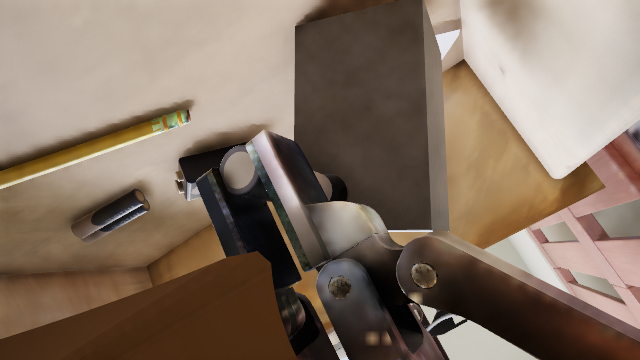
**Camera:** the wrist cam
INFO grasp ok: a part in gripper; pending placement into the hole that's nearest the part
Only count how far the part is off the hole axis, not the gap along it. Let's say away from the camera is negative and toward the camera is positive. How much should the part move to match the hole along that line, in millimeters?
+3.6 mm

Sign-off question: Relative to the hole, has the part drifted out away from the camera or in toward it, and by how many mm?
Out away from the camera, 3.6 mm

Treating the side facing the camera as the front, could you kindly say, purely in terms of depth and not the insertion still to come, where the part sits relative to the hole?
Behind it
